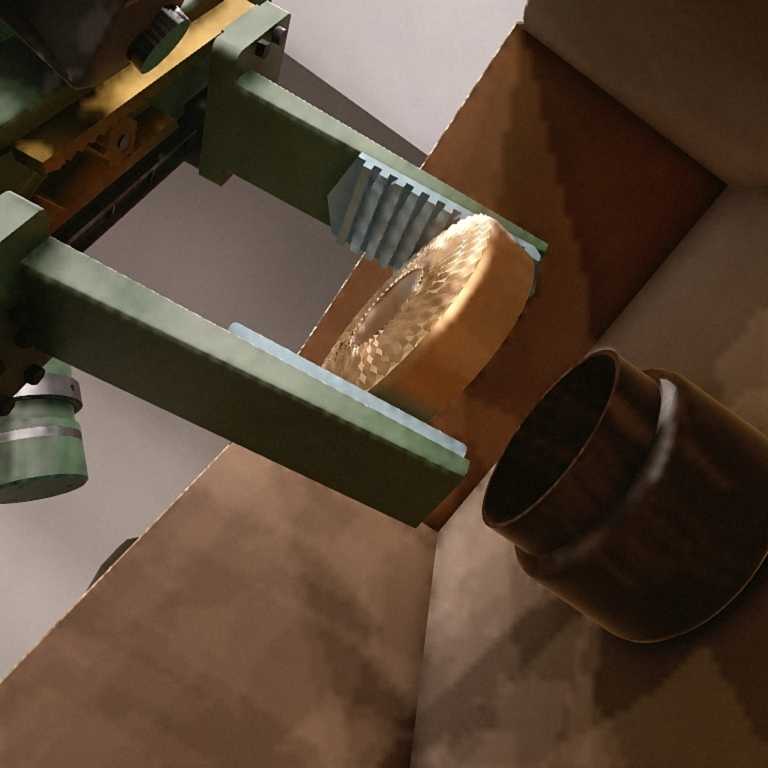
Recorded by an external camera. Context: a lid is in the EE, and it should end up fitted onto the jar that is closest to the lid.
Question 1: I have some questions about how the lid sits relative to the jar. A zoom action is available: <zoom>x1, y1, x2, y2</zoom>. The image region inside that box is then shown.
<zoom>240, 200, 690, 650</zoom>
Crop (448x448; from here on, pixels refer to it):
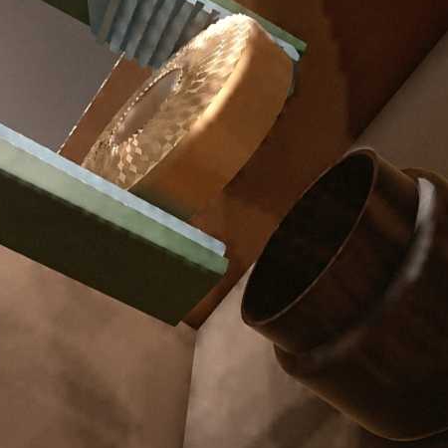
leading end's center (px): (192, 149)
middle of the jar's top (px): (304, 235)
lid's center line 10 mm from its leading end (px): (158, 118)
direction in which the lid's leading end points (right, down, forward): [0.73, 0.62, 0.29]
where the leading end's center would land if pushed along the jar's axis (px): (311, 232)
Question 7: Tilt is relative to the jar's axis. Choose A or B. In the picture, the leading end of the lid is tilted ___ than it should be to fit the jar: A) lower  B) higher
A
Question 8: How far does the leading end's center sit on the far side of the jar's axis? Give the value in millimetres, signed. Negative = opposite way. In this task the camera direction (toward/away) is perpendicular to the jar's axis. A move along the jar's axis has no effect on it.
-3.0
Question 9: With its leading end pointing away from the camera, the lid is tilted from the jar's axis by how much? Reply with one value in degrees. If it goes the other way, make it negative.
13
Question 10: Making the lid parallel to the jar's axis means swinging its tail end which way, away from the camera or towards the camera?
away
